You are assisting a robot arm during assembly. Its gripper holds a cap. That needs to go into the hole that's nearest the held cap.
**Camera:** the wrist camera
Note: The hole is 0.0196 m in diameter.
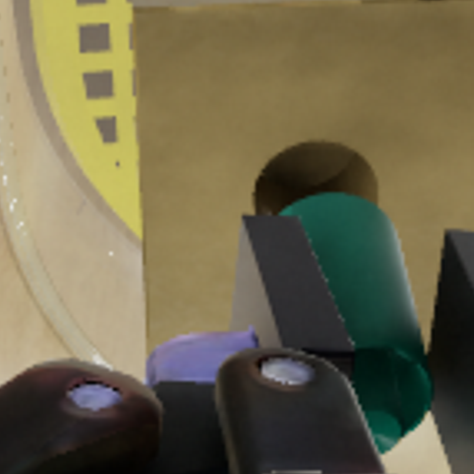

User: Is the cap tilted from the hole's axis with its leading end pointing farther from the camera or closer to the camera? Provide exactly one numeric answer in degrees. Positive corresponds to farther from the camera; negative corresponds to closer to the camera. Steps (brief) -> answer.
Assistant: If it were straight, the cap would be seen about 31° from end-on
It's seen about 35° from end-on
Its rear end leans 35 - 31 = 4° farther from the camera, so its leading end points closer to the camera
Final answer: -4

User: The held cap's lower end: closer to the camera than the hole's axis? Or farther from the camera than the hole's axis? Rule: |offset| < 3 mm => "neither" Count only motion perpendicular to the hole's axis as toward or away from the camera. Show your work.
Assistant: Leading end at (329, 251), hole at (315, 197)
Gap along the axis ≈ 28.4 mm
Pushed straight in, it lands at (305, 157)
Its miss has a component of 41.3 px closer to the camera
Scale that way ≈ 5.67 px/mm
Offset = 41.3 / 5.67 = 7.3 mm
Final answer: Closer
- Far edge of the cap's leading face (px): (343, 305)
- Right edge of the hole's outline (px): (377, 182)
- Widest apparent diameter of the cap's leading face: 139 px
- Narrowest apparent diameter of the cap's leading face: 113 px
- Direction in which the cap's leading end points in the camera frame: [0.02, -0.46, 0.89]
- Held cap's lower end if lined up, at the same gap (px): (340, 295)
